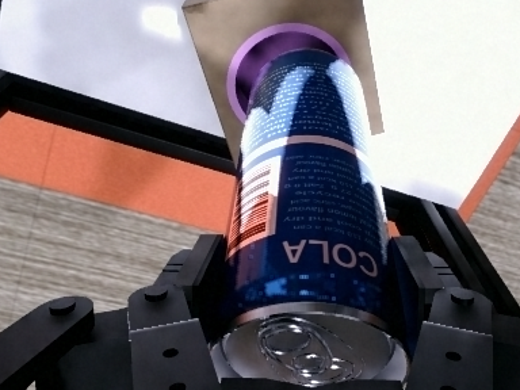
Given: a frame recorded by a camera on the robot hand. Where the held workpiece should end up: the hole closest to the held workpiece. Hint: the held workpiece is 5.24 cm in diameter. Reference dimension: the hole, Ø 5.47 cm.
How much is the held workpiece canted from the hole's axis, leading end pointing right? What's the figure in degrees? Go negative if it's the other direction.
+8
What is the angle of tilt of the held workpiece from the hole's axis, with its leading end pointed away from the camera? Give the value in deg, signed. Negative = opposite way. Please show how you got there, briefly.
Leading end at [306, 91]
50 mm back along its center line: [306, 157]
If it were straight, that would be at [321, 140]
The difference has a component of 14.5 px farther from the camera
At about 2.23 px/mm, that's 14.5 / 2.23 = 6.5 mm
Its back end leans asin(6.5 / 50) = 7° that way, so its leading end points closer to the camera
So: -7
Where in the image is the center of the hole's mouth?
[290, 85]
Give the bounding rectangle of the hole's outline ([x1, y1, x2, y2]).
[235, 31, 345, 134]
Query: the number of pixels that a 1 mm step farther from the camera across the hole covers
1.9
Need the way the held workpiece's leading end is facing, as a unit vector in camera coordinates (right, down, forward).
[0.01, -0.57, 0.82]
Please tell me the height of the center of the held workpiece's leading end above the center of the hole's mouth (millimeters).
8.9 mm
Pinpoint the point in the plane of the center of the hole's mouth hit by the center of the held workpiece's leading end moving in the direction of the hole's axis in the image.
[304, 84]
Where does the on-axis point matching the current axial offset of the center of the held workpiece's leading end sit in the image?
[292, 92]
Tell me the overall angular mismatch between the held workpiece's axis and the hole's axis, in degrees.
11°
